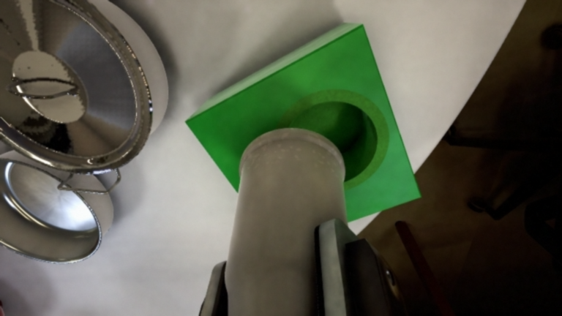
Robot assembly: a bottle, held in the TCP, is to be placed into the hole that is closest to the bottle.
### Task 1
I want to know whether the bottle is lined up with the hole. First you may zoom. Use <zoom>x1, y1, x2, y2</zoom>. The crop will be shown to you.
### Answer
<zoom>150, 6, 460, 316</zoom>
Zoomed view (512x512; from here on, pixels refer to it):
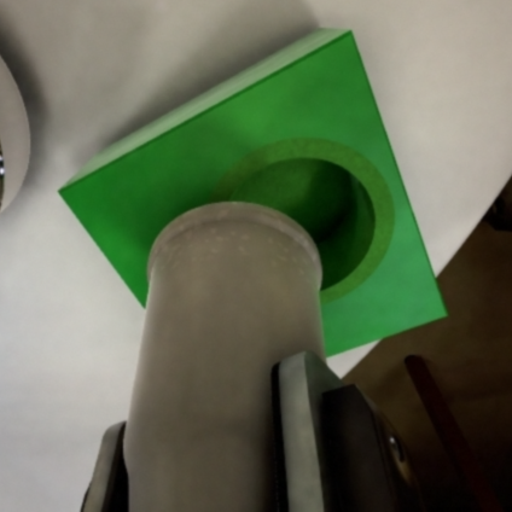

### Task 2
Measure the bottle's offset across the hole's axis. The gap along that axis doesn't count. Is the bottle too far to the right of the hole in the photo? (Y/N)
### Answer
N

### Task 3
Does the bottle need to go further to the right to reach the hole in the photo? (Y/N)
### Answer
Y

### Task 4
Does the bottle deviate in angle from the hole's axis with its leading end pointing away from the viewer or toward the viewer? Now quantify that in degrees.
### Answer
12° toward

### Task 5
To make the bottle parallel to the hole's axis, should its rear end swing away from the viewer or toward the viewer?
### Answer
toward

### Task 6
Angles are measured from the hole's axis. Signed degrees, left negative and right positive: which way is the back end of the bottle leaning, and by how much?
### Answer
-3°

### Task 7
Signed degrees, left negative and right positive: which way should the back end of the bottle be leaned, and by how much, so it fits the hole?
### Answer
+3°
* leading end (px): [233, 269]
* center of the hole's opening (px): [296, 232]
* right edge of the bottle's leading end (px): [320, 261]
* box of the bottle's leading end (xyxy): [150, 199, 319, 323]
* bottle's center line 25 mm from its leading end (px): [231, 345]
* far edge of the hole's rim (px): [303, 295]
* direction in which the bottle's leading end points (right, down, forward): [0.05, -0.66, 0.75]
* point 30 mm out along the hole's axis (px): [312, 286]
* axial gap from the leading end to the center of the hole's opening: 19.0 mm
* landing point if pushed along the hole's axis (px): [234, 237]
